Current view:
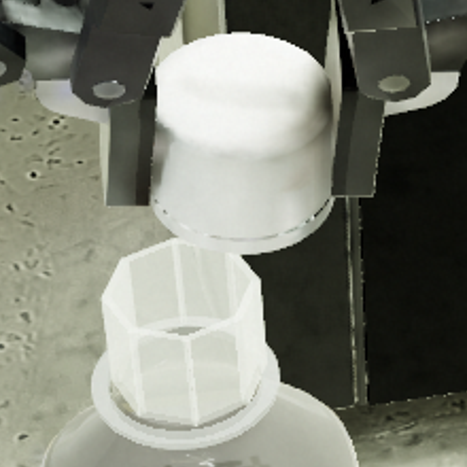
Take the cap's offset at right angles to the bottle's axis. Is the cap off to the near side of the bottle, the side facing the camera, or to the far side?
far
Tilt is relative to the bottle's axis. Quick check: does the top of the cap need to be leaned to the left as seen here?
Yes.
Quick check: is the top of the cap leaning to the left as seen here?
No.
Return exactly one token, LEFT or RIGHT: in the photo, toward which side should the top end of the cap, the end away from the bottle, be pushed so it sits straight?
LEFT
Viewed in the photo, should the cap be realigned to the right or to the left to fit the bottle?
Left
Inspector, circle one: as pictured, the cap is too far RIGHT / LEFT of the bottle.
Right
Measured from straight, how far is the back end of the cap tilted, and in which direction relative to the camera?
3°, toward the camera
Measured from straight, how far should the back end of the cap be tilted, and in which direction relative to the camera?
3°, away from the camera
